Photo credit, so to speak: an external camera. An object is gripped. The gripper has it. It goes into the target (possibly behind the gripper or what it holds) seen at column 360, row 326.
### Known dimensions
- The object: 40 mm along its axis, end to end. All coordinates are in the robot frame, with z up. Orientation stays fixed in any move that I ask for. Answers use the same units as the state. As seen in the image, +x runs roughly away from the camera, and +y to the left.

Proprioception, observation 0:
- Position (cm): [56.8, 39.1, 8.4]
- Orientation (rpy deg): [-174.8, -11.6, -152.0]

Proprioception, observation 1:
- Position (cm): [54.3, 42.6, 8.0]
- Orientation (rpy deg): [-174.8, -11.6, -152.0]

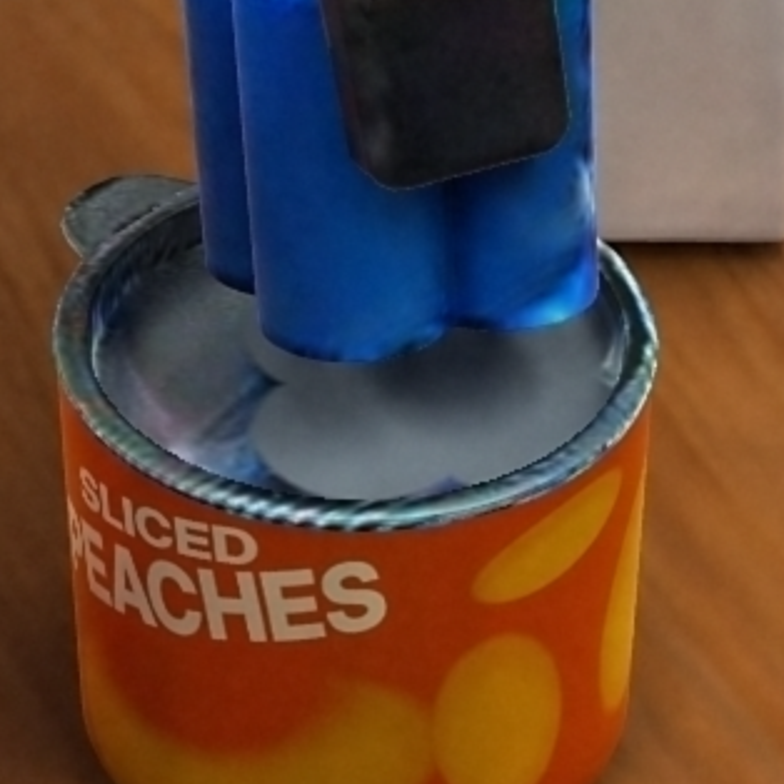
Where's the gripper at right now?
[54.3, 42.6, 8.0]
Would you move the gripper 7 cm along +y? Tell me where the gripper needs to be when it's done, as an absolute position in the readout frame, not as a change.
[54.3, 49.6, 8.0]
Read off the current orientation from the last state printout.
[-174.8, -11.6, -152.0]
